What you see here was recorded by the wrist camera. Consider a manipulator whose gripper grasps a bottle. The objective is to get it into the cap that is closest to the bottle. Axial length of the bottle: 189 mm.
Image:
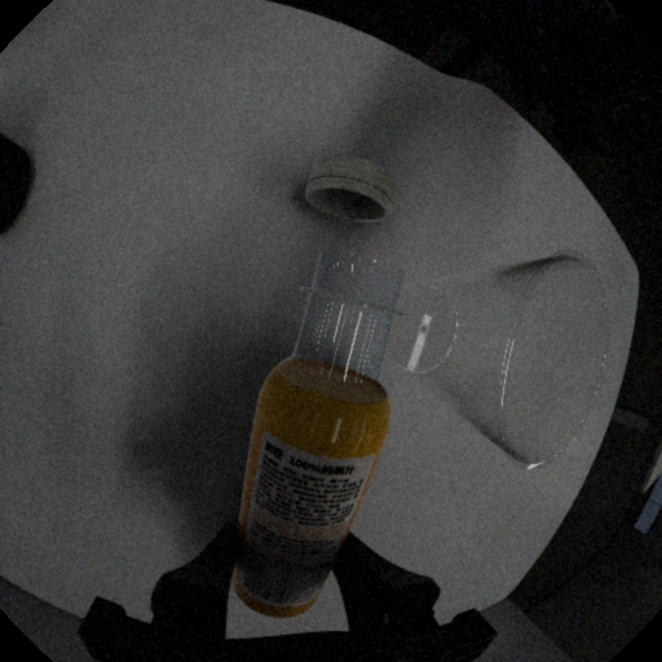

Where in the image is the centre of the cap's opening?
[347, 205]

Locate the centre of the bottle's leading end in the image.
[362, 262]

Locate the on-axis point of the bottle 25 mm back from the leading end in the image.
[346, 327]

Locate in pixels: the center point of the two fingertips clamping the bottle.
[285, 541]

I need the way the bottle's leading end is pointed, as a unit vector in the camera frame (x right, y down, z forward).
[0.24, -0.96, -0.14]

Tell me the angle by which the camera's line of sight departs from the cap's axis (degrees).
69.3

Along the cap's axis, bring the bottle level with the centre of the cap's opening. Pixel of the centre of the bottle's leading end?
[377, 197]

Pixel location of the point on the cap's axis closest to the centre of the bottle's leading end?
[332, 262]

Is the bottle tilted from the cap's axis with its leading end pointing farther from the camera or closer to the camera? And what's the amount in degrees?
4.4° closer

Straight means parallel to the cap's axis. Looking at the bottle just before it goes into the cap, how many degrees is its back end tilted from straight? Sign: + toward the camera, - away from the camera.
-4.4°

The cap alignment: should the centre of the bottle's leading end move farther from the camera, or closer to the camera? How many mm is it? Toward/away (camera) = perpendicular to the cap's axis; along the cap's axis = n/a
17 mm farther

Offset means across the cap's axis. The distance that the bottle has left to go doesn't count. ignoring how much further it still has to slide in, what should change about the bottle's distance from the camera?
make it farther

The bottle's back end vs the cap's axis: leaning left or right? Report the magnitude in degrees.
0.8° left
